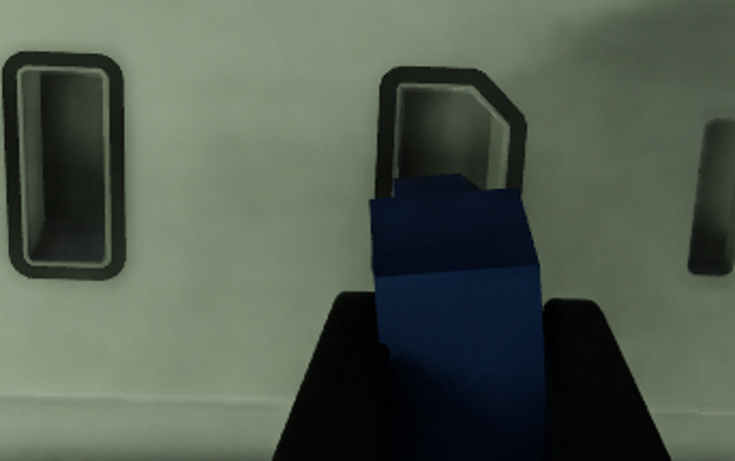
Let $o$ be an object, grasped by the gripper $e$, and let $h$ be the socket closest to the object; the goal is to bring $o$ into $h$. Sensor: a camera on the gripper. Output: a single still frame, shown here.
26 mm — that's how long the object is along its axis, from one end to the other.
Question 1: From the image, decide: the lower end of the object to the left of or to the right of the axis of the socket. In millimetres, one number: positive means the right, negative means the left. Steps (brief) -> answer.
Leading end at (444, 263), socket at (449, 180)
Gap along the axis ≈ 19.0 mm
Pushed straight in, it lands at (431, 185)
Its miss has a component of 18.0 px to the left
Scale that way ≈ 10.23 px/mm
Offset = 18.0 / 10.23 = 1.8 mm
Answer: -1.8
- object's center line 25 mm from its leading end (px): (464, 393)
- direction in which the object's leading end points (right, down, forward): [-0.06, -0.40, 0.92]
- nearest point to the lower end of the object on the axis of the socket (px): (463, 257)
